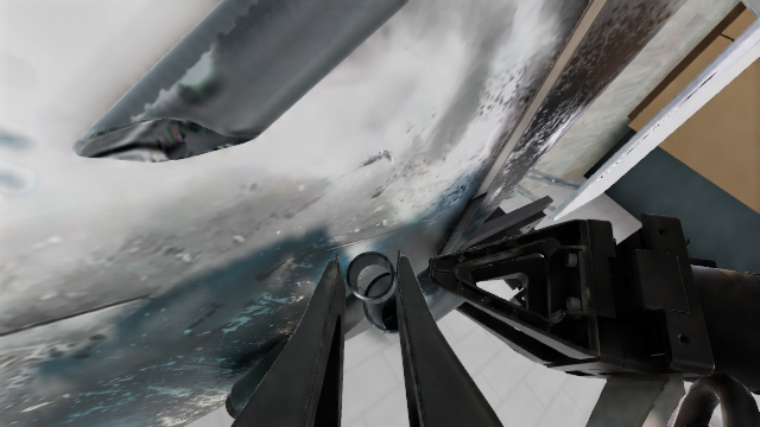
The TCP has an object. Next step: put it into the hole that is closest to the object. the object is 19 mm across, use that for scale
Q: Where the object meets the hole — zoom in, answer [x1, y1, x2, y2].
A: [290, 220, 440, 370]
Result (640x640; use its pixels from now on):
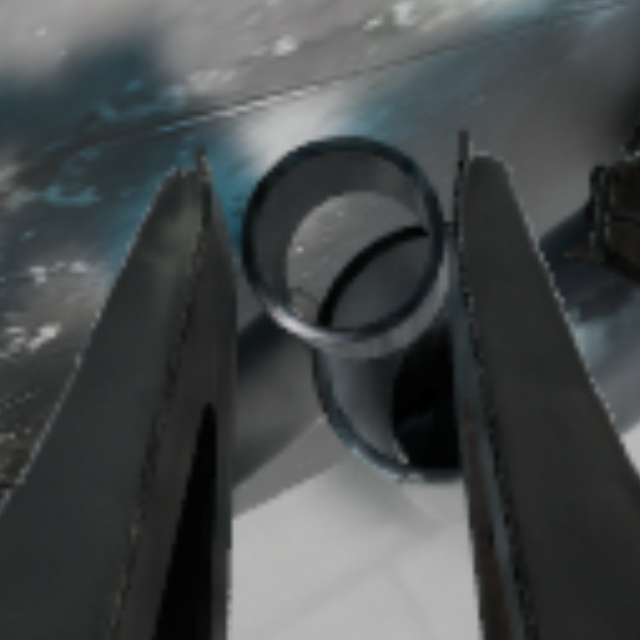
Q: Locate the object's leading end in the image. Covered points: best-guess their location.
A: (361, 268)
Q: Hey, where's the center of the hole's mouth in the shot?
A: (439, 348)
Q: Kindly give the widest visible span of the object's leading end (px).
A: 179 px
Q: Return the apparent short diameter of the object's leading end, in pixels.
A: 173 px
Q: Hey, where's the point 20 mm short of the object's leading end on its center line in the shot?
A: (345, 242)
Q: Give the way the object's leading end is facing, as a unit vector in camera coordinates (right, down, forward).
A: [0.06, 0.33, 0.94]
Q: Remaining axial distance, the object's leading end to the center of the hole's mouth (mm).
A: Unclear when looking along the axis: about 0 to 8 mm. A look from the side would settle it.
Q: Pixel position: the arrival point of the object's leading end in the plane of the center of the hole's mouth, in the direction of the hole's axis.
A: (363, 272)
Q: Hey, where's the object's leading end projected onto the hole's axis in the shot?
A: (438, 345)
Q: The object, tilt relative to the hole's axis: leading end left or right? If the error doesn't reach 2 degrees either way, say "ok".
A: Left
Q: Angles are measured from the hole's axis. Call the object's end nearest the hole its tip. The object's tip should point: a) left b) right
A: b
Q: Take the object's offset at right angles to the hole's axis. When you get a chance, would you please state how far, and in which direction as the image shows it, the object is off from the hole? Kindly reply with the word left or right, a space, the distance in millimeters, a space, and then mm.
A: left 8 mm
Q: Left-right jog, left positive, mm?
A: -8 mm
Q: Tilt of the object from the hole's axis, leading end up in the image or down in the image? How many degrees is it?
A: Up, 7 degrees
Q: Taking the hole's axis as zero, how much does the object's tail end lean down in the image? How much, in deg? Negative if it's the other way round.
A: 7
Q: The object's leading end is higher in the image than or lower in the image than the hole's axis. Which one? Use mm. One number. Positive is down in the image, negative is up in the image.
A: -8
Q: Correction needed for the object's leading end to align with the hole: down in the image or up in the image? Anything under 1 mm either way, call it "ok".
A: Down
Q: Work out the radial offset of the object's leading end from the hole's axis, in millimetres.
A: 12 mm
